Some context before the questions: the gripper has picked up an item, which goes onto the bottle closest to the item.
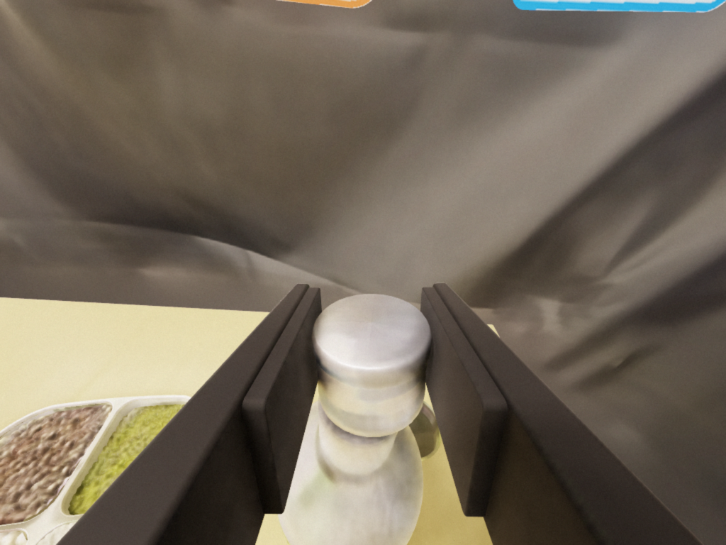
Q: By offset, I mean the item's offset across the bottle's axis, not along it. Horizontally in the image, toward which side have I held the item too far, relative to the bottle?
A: The right.
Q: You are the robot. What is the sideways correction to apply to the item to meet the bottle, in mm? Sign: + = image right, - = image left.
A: -2.2 mm
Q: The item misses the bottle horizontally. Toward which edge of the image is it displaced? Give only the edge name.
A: right
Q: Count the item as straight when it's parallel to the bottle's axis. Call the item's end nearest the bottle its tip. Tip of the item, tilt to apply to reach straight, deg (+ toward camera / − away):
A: -8.7°
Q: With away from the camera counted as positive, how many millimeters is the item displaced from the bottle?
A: -2.5 mm
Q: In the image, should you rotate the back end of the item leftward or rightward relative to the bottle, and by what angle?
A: Rightward, 7.3°
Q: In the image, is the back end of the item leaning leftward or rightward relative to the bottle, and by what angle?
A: Leftward, 7.3°
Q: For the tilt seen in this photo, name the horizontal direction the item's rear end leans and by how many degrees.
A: Left, 7.3°
